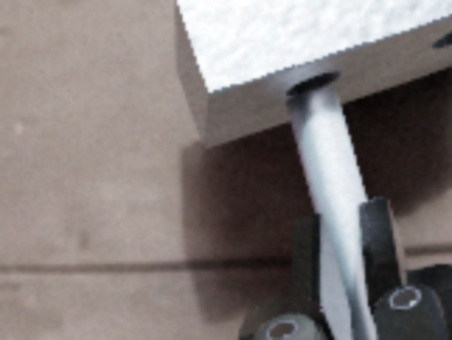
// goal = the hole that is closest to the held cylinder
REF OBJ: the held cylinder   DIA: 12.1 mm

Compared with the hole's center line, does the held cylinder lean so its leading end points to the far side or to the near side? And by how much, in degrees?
1.9° to the near side
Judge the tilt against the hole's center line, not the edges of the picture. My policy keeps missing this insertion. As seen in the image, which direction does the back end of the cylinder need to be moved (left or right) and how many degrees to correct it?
Right, 5.7 degrees
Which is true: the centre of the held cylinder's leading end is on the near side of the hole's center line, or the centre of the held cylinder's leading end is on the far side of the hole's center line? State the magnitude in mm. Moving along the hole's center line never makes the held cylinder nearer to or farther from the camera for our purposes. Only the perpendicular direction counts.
Can't tell exactly from this view: probably between 11 mm to the near side and 2 mm to the far side. A closer look or another angle would help.
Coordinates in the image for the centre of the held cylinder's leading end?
x=310, y=94
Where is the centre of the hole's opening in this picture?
x=313, y=84
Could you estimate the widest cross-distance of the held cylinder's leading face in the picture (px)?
52
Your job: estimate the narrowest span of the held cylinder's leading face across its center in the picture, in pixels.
9
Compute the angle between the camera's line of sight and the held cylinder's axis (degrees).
79.6
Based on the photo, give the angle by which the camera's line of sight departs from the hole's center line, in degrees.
77.0
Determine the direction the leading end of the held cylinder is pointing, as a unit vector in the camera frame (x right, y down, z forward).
[-0.25, -0.93, 0.28]
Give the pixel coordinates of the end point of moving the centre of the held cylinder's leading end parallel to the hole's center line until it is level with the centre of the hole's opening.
x=307, y=86
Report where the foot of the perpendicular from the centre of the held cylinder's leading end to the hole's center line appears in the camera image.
x=316, y=91
